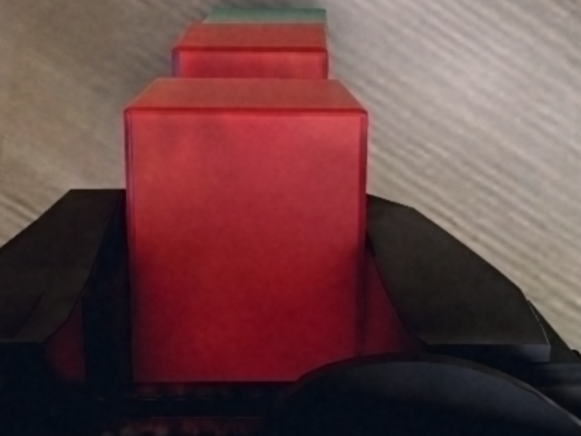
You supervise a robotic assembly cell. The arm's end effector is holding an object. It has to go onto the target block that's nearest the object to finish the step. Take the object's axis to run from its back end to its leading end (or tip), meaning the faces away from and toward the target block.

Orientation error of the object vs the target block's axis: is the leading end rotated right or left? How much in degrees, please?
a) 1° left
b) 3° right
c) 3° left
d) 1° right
c
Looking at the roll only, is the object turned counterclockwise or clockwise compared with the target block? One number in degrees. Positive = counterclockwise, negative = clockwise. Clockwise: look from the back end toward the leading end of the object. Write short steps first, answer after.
Across its leading end, its midline runs from [160, 256] to [337, 255]
Matched to the target block, that would run from [160, 256] to [337, 255]
So it's rolled about 0°
Final answer: 0
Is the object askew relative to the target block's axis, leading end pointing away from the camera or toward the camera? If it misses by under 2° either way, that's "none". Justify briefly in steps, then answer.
Leading end at [248, 256]
30 mm back along its center line: [246, 341]
If it were straight, that would be at [230, 362]
The difference has a component of 23.1 px toward the camera
At about 6.84 px/mm, that's 23.1 / 6.84 = 3.4 mm
Its back end leans asin(3.4 / 30) = 7° that way, so its leading end points away from the camera
Final answer: away
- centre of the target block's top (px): [250, 193]
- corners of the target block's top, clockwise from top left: [168, 48], [328, 49], [324, 325], [181, 321]
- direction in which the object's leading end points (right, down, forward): [-0.01, -0.18, 0.98]
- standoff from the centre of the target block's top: 27.6 mm
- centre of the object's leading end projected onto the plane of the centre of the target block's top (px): [259, 194]
